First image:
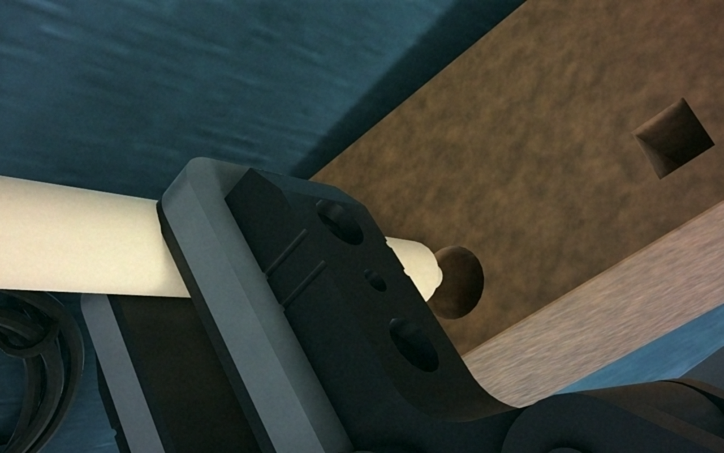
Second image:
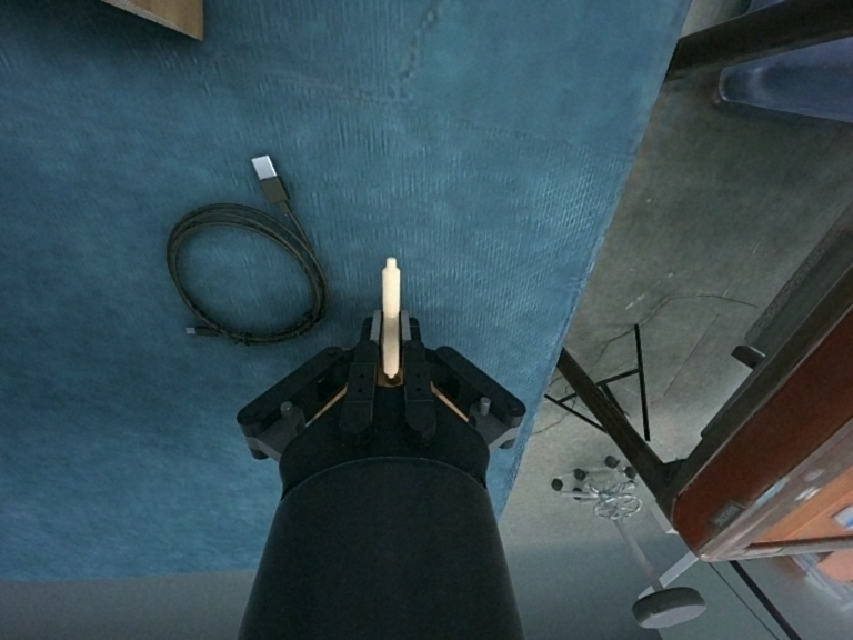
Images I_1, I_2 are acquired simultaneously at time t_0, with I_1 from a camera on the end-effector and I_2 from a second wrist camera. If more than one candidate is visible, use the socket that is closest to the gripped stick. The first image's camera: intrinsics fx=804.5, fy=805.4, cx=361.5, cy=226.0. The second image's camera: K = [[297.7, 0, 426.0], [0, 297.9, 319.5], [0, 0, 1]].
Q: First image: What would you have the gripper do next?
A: Swing the gripped stick's back end 3° up in the image, pivoting on its leading end. Shift the gripped stick 3.0 mm toward the camera. Then push it straight in.
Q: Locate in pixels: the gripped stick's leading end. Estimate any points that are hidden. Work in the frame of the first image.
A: [433, 276]
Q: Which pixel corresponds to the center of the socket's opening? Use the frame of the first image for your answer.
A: [451, 282]
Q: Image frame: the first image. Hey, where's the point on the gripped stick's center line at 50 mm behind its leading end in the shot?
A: [210, 253]
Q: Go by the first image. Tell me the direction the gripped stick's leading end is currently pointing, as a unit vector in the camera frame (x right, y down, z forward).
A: [0.62, 0.11, 0.78]
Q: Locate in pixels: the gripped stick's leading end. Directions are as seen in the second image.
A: [391, 376]
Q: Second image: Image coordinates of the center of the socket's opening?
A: [393, 379]
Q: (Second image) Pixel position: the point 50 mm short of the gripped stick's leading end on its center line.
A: [391, 324]
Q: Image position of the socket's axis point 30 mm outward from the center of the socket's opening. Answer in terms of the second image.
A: [394, 349]
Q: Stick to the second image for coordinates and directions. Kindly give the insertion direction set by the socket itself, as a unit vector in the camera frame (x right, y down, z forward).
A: [-0.09, 0.86, 0.50]
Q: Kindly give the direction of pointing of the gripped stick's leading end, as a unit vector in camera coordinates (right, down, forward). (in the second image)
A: [-0.07, 0.84, 0.54]
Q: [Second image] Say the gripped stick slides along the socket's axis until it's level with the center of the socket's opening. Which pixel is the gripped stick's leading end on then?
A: [391, 377]
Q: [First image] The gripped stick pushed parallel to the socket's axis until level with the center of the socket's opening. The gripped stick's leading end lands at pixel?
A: [437, 277]
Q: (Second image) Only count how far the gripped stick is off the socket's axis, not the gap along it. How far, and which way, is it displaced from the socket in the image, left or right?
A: 1.8 mm left
